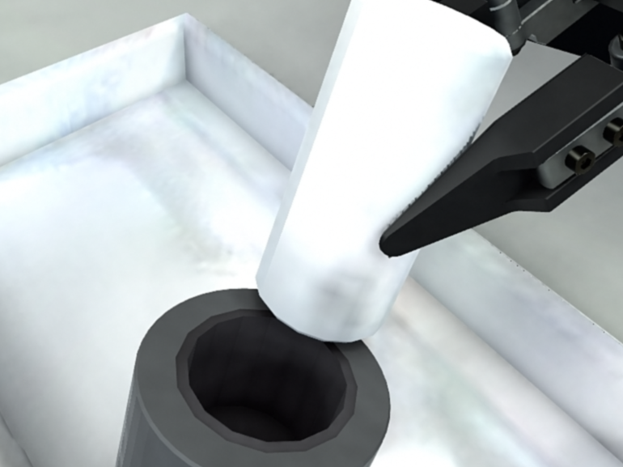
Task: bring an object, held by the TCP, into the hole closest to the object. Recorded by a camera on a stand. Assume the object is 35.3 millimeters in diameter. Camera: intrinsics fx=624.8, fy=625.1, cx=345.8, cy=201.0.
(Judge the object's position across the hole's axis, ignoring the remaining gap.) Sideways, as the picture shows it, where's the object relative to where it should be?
Too far right
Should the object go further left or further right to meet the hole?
left
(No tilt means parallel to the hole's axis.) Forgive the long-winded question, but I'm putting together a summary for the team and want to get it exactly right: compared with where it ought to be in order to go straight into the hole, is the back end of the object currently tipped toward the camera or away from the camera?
Away
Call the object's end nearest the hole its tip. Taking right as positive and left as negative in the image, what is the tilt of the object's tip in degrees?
-2°
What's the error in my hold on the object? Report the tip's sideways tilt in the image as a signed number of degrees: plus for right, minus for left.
-2°
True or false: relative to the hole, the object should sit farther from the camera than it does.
False
